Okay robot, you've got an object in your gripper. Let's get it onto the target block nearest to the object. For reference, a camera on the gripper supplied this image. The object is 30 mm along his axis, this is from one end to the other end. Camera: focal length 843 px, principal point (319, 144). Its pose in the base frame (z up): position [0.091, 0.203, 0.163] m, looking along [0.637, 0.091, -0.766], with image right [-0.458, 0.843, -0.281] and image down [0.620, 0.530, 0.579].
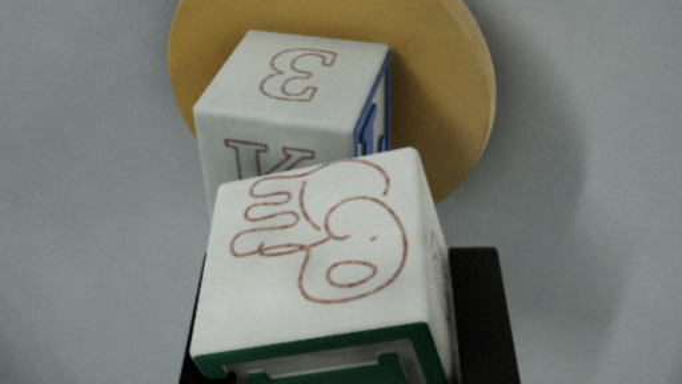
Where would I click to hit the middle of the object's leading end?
(341, 230)
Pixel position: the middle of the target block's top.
(275, 185)
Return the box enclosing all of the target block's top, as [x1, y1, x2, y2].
[188, 106, 357, 258]
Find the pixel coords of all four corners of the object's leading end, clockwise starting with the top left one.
(215, 180), (416, 141), (456, 275), (280, 304)
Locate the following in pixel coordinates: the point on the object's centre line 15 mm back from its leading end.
(340, 308)
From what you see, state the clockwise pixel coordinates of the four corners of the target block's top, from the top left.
(188, 106), (354, 128), (357, 258), (209, 232)
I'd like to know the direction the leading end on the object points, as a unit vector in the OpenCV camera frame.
[0.03, -0.66, 0.75]
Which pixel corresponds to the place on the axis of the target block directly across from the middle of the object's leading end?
(239, 255)
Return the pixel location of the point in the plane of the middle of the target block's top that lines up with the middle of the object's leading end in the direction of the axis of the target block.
(370, 157)
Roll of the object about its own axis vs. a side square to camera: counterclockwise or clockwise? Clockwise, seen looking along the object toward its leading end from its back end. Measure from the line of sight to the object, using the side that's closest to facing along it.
Counterclockwise
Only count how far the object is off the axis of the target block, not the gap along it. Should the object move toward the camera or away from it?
away
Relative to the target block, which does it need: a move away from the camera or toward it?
away
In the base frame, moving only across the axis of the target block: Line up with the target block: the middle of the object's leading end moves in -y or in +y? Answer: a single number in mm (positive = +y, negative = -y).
-10.6
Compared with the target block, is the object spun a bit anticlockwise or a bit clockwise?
anticlockwise
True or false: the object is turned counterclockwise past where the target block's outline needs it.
True
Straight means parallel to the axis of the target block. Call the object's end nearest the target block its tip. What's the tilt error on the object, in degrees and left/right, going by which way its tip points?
15.1° left
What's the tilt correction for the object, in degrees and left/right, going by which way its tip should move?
15.1° right
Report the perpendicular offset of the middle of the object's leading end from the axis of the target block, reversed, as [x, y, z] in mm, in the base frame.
[17.5, -10.6, 0.0]
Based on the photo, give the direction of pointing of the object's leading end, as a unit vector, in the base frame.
[0.05, -0.26, -0.97]
